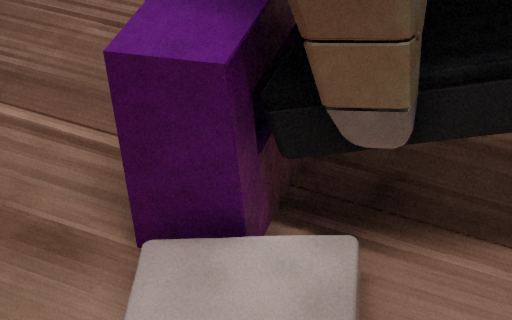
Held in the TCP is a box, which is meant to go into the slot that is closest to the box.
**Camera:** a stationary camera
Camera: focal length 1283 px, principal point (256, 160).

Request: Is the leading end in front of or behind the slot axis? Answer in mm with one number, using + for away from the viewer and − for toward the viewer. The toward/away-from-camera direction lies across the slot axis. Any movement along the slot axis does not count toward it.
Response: -4.0
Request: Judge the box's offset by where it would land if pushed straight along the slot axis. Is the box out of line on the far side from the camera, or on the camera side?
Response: On the camera side, 4.0 mm.
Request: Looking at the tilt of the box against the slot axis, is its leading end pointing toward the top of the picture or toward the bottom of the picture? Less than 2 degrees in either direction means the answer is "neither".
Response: Down
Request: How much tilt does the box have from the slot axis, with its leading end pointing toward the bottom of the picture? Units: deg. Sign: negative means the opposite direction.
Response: +12.9
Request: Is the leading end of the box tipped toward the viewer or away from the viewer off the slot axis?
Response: Away
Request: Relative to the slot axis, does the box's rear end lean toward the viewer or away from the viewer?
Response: Toward
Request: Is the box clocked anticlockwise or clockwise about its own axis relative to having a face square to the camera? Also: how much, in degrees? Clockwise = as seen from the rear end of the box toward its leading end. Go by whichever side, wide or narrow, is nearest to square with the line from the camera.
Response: Anticlockwise, 26.7 degrees
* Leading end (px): (293, 88)
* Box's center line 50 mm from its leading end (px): (419, 70)
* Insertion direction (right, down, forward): [-0.94, -0.12, 0.32]
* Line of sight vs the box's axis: 64.7 degrees
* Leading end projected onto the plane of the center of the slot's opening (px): (278, 86)
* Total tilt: 15.6 degrees
